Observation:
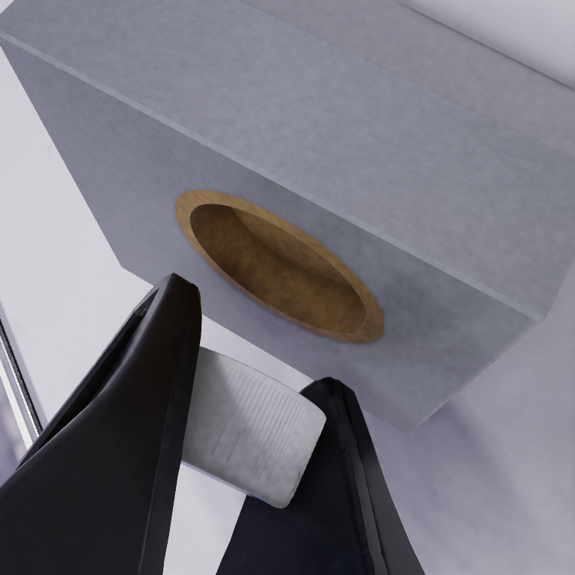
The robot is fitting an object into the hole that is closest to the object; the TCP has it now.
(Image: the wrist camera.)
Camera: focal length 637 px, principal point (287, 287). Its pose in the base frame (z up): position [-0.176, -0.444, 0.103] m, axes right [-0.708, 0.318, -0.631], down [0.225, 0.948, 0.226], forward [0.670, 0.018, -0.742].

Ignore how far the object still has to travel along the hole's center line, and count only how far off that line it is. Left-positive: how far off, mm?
-5.4 mm

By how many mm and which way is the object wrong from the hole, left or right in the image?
5.4 mm right

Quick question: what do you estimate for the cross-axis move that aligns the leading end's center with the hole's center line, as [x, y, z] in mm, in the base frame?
[-4.3, -6.0, 6.5]

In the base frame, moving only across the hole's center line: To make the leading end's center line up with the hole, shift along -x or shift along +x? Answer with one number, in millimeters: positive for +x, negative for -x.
-4.3

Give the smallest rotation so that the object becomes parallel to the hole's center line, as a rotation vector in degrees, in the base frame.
[6, 1, -3]

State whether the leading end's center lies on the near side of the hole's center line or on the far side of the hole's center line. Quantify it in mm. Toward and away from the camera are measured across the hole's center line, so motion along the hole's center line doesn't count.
8.3 mm to the far side

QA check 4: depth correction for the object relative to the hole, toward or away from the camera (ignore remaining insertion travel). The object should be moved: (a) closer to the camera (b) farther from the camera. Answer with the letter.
a

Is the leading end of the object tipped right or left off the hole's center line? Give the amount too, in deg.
7° left

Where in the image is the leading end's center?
(243, 381)

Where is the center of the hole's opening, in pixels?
(275, 273)

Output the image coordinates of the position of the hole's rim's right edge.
(361, 329)

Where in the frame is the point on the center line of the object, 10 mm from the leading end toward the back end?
(216, 437)

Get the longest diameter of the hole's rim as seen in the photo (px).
206

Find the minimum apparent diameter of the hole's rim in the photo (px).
71

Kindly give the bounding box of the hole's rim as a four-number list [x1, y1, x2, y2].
[190, 203, 365, 332]

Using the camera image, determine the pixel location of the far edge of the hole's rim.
(260, 299)

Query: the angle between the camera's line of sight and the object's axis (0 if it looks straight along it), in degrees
81

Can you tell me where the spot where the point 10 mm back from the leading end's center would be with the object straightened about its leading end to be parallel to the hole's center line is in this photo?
(210, 433)

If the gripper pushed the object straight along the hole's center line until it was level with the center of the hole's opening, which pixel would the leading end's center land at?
(293, 303)
